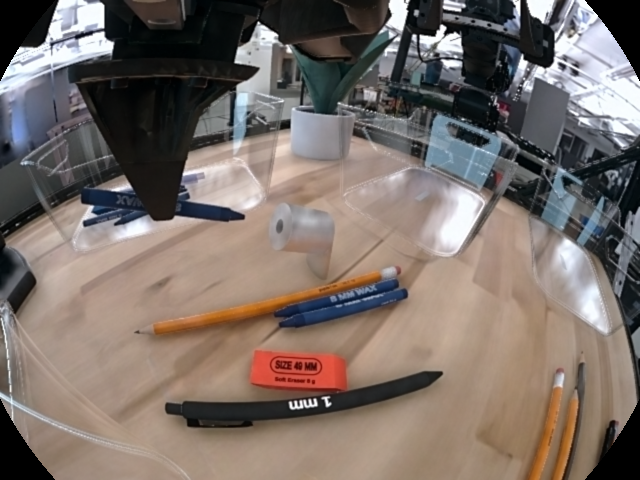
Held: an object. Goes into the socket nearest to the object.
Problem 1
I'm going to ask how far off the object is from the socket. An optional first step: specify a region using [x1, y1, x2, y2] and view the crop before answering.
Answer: [200, 170, 320, 290]
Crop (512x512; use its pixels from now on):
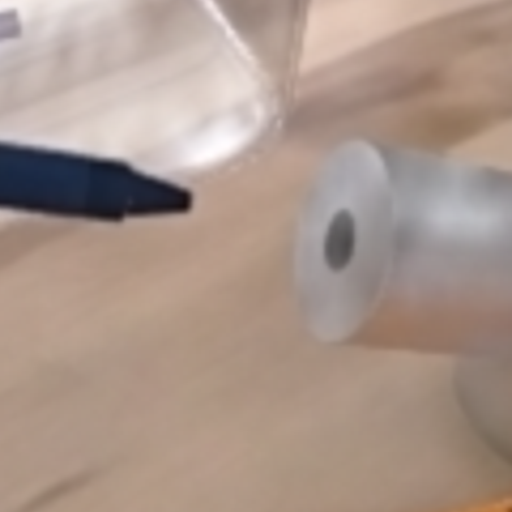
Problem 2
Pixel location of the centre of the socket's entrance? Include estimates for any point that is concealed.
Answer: (339, 240)
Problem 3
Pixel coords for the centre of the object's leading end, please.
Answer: (190, 202)
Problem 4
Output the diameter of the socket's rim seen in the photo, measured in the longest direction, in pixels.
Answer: 64
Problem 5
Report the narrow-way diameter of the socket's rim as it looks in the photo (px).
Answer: 30
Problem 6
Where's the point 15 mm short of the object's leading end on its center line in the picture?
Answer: (79, 186)
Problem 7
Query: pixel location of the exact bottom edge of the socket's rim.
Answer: (334, 272)
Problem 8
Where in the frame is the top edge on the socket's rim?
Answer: (344, 208)
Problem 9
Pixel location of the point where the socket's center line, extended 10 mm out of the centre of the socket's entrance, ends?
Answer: (274, 230)
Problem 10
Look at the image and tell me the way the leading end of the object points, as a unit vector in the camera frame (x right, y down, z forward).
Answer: [0.78, 0.09, 0.62]
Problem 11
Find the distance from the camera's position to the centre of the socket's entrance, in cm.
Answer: 14.6 cm
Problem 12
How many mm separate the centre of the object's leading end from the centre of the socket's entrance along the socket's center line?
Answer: 22.7 mm
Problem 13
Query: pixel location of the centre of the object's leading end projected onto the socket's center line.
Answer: (187, 217)
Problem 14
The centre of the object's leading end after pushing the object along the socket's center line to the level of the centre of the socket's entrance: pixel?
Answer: (342, 226)
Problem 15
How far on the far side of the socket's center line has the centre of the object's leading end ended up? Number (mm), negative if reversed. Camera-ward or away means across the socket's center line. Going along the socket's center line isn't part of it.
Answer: -0.3
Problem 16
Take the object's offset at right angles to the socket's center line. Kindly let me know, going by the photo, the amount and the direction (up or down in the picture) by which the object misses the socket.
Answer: Up, 2.0 mm
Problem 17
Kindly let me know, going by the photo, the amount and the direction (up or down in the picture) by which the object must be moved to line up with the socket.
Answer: Down, 2.0 mm
